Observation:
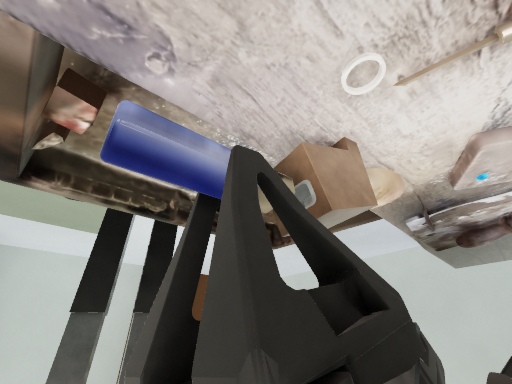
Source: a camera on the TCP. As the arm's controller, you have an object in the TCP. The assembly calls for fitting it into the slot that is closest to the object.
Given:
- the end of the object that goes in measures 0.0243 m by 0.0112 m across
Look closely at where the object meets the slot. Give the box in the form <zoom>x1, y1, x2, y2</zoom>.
<zoom>60, 80, 360, 380</zoom>
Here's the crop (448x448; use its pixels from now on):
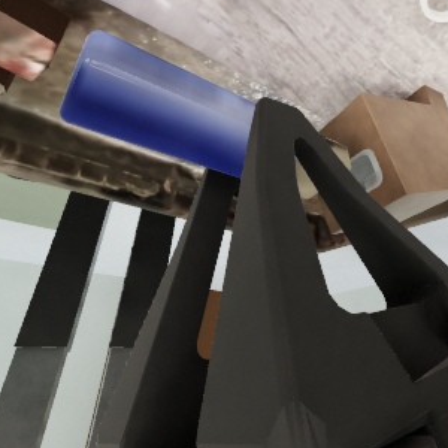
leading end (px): (327, 174)
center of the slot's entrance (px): (349, 181)
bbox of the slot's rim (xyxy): [326, 154, 376, 206]
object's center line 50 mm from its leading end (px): (197, 120)
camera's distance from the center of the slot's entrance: 13.0 cm
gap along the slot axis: 11.9 mm
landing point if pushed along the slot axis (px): (350, 173)
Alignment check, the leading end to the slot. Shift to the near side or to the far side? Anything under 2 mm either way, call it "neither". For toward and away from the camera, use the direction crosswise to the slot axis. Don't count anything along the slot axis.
neither
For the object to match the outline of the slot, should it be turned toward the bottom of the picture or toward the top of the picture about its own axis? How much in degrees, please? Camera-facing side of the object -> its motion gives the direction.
down, 4 degrees
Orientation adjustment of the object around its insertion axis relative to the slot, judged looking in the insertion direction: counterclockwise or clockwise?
clockwise
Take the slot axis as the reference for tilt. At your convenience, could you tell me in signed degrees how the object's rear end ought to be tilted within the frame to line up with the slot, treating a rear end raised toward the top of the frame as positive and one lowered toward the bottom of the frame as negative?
-18°
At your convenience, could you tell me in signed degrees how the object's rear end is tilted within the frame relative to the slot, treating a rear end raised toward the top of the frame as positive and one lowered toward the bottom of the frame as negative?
+18°
